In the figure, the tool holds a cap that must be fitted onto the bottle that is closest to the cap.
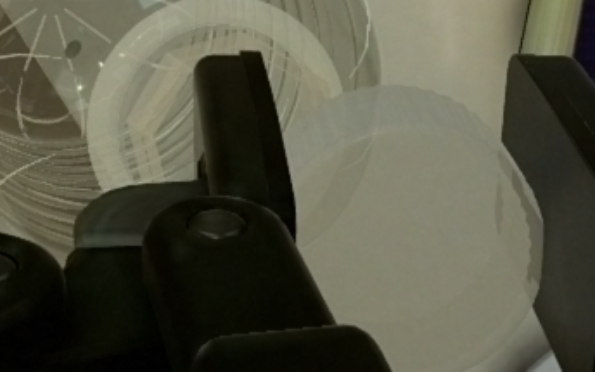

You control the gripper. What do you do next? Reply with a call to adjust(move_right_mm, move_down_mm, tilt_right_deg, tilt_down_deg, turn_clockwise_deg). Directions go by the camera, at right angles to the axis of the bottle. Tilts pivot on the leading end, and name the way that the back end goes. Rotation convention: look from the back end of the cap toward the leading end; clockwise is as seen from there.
adjust(-12.9, -5.8, 10, -7, 0)
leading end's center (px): [385, 213]
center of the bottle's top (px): [244, 145]
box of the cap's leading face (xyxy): [250, 83, 519, 337]
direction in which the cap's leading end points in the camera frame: [-0.02, -0.26, 0.96]
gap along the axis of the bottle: 11 mm
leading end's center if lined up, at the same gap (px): [269, 165]
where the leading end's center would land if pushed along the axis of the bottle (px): [352, 191]
